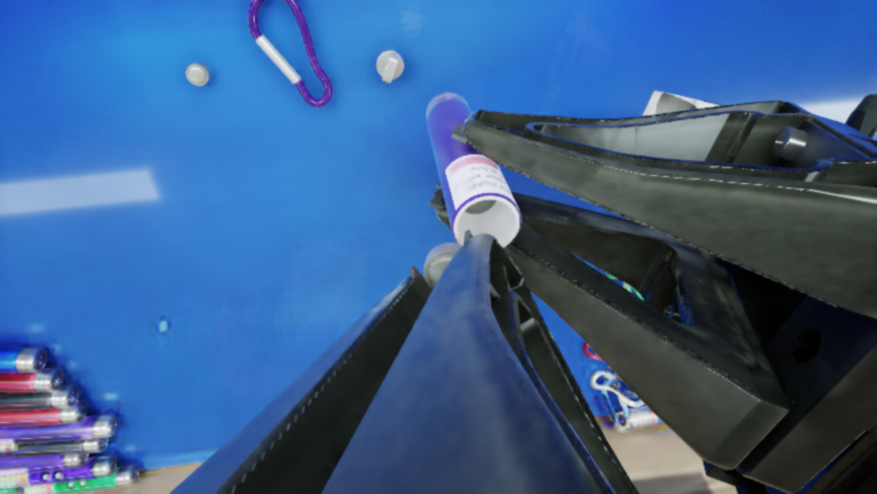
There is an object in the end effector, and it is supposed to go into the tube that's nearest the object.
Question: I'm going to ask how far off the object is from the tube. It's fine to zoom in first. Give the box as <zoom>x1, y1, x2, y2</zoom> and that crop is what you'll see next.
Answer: <zoom>310, 120, 550, 360</zoom>
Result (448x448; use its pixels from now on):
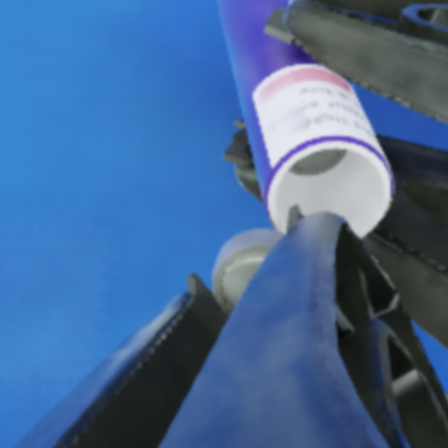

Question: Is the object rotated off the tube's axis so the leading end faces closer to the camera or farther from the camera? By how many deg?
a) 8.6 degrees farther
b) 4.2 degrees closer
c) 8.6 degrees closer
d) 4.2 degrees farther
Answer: a

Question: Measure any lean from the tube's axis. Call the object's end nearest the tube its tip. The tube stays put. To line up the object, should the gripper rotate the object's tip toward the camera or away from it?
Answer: Rotate the tip 8.6° toward the camera.

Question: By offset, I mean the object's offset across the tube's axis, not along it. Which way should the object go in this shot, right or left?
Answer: It should go right.

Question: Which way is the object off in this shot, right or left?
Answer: It's off to the left.

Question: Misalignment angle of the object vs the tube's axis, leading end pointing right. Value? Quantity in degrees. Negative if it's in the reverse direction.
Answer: +10.6

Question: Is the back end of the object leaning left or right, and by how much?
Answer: Left, 10.6°

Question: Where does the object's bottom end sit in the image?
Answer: (264, 271)

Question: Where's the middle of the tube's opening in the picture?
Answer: (329, 196)

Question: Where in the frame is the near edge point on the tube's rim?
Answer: (316, 149)

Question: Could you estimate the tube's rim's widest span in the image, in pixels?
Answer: 111 px

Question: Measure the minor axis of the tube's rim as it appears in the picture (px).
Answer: 93 px

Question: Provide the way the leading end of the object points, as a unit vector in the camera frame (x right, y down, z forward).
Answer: [0.11, -0.46, 0.88]

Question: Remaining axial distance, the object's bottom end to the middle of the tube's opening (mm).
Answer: 10.9 mm

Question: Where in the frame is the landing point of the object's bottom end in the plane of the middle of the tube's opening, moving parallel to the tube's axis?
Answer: (250, 208)
